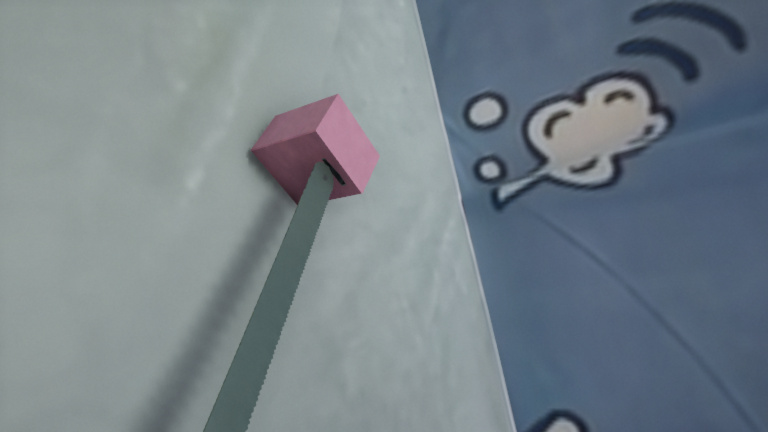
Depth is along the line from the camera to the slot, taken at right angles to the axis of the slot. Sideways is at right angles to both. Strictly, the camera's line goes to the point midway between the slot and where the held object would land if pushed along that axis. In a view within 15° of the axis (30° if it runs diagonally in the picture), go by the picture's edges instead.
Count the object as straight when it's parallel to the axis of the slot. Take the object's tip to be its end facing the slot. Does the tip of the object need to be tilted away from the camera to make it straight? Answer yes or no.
no
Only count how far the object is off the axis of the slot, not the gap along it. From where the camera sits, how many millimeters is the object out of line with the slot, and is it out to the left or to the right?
3.0 mm, to the left
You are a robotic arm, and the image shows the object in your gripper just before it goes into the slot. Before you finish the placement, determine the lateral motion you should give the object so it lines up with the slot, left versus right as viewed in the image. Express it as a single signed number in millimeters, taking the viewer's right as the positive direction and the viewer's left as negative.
+3.0 mm
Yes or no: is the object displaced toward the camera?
Yes
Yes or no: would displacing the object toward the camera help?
No
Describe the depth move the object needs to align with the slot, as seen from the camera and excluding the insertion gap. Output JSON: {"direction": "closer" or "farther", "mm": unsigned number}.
{"direction": "farther", "mm": 2.2}
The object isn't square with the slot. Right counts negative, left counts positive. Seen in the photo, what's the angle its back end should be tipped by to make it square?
5.4°
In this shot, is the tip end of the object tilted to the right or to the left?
It's tilted to the left.
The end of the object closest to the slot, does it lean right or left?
It leans left.
